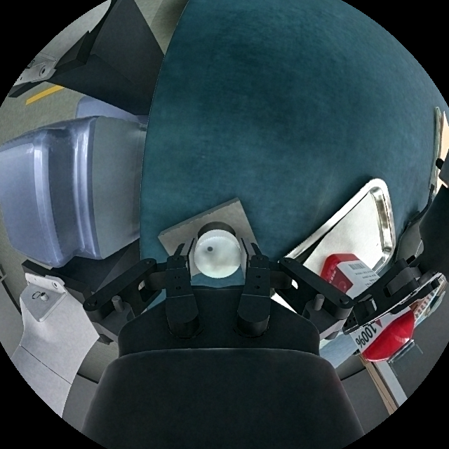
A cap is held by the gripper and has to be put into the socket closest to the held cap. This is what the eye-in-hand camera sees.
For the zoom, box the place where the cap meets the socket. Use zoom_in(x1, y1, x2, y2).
zoom_in(170, 200, 270, 300)
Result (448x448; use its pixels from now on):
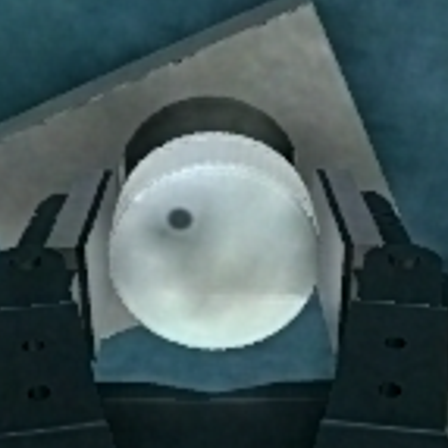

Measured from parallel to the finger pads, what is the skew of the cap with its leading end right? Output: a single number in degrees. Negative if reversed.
-1

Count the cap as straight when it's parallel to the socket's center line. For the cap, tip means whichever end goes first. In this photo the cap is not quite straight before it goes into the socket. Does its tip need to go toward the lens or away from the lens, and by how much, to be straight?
Toward the lens, 5°

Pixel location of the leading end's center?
[214, 223]

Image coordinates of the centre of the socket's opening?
[209, 180]

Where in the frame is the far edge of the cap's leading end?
[217, 307]

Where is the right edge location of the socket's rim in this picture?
[299, 176]

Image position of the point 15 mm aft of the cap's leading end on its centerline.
[215, 257]

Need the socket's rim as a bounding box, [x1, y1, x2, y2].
[119, 95, 299, 256]

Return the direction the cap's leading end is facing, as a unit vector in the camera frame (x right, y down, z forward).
[-0.05, -0.30, 0.95]

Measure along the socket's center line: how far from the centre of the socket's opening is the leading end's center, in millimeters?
20.7 mm

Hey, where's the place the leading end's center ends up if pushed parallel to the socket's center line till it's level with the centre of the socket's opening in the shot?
[212, 178]

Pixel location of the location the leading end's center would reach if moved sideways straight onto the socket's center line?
[211, 225]
